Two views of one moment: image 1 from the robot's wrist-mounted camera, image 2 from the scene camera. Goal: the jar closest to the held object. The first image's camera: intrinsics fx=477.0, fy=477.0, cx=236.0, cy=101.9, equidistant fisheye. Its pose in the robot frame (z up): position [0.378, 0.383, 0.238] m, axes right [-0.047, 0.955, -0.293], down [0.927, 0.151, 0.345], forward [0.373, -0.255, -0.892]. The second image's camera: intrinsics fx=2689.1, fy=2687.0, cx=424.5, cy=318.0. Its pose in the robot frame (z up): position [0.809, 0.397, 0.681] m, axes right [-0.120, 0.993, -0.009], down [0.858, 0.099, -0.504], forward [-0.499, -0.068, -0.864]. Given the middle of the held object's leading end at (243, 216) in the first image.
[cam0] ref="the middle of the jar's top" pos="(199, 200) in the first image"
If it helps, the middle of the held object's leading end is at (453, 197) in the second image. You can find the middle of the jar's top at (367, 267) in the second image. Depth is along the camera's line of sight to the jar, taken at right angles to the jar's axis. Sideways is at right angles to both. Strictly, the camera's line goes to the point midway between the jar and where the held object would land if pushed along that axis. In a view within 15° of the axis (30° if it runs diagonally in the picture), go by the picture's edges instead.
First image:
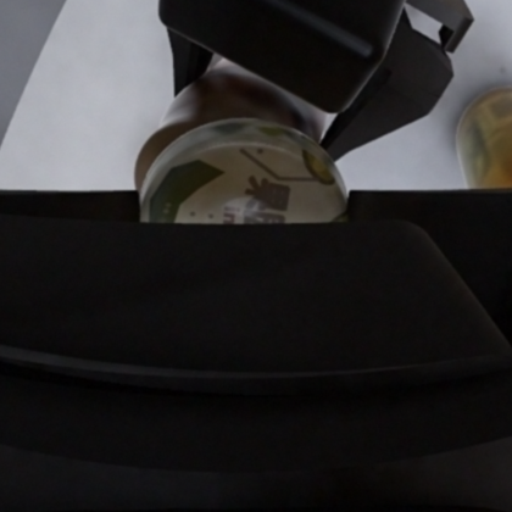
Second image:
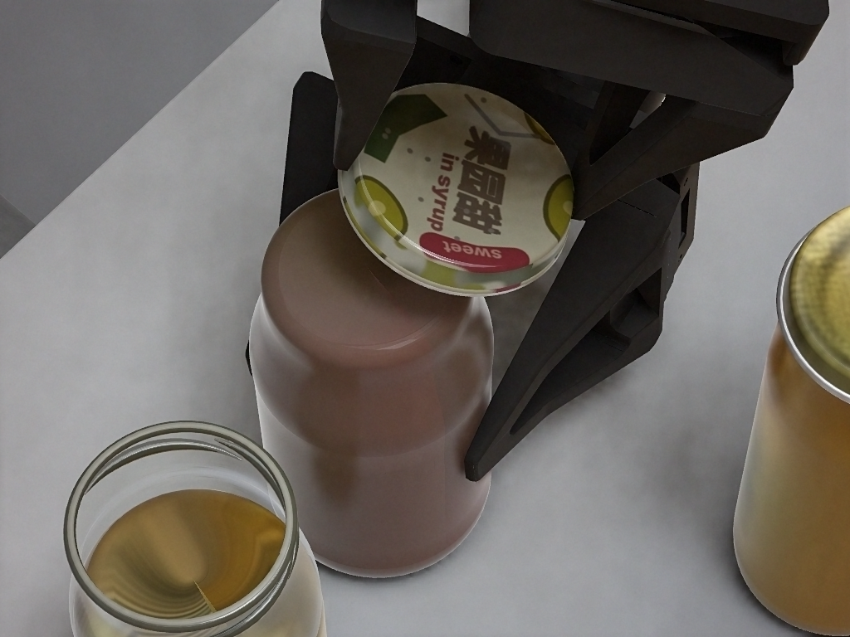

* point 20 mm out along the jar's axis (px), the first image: (176, 234)
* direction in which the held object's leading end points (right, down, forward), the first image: [0.01, -0.29, 0.96]
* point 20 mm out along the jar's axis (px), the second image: (364, 223)
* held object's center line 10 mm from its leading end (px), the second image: (465, 173)
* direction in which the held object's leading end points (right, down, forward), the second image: [-0.28, 0.53, 0.80]
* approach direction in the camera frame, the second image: [0.01, 0.50, 0.86]
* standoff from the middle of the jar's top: 0.0184 m
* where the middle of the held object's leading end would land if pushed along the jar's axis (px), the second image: (453, 237)
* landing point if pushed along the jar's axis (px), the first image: (260, 183)
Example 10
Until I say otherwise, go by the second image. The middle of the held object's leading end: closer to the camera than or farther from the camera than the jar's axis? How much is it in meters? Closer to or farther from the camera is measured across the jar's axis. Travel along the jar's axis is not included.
0.0080 m farther
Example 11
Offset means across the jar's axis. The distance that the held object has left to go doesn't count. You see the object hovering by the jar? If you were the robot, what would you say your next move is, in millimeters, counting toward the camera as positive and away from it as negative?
+8.0 mm
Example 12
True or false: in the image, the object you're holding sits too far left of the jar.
False
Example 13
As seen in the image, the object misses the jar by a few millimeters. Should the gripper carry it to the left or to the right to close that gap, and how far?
To the left, 21.6 mm
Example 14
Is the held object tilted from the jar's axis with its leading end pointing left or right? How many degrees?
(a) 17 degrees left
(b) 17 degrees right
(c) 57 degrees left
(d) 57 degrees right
a
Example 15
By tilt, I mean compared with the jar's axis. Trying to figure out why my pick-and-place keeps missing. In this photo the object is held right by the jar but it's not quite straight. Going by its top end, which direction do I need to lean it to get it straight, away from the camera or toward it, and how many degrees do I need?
Toward the camera, 3°
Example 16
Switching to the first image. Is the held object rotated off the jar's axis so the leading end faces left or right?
left
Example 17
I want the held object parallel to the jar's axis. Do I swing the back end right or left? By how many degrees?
12 degrees left
